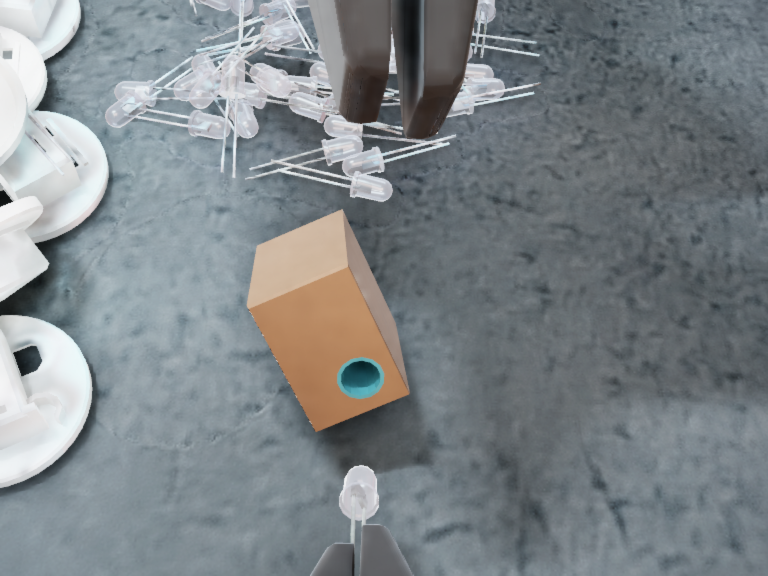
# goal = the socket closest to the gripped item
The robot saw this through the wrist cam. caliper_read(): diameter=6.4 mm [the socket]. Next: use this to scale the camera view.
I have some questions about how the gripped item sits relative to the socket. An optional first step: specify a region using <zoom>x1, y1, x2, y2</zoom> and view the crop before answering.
<zoom>240, 196, 620, 576</zoom>
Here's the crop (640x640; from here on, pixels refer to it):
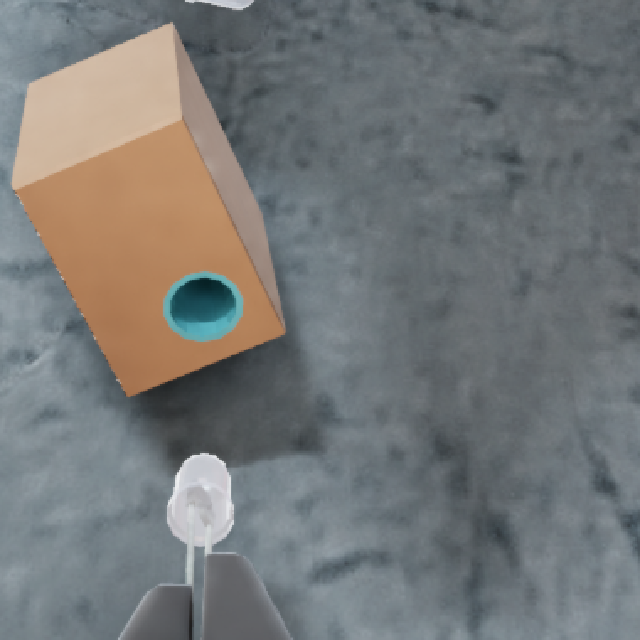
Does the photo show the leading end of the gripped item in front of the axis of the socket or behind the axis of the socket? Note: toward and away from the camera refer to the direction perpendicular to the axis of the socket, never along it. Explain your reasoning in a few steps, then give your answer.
Leading end at (204, 469), socket at (203, 307)
Gap along the axis ≈ 12.4 mm
Pushed straight in, it lands at (197, 394)
Its miss has a component of 86.0 px away from the viewer
Scale that way ≈ 8.95 px/mm
Offset = 86.0 / 8.95 = 9.6 mm
Answer: behind
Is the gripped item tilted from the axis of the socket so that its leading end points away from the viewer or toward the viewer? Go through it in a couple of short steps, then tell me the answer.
If it were straight, the gripped item would be seen about 36° from end-on
It's seen about 27° from end-on
Its rear end leans 36 - 27 = 9° toward the viewer, so its leading end points away from the viewer
Answer: away
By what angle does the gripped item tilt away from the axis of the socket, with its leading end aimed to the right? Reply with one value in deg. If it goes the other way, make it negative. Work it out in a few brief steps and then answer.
Leading end at (204, 469)
20 mm back along its center line: (194, 590)
If it were straight, that would be at (217, 624)
The difference has a component of 19.8 px to the left
At about 13.05 px/mm, that's 19.8 / 13.05 = 1.5 mm
Its rear end leans asin(1.5 / 20) = 4° that way, so its leading end points to the right
Answer: +4
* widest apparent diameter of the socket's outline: 67 px
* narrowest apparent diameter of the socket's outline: 57 px
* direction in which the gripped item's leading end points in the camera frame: [0.01, -0.25, 0.97]
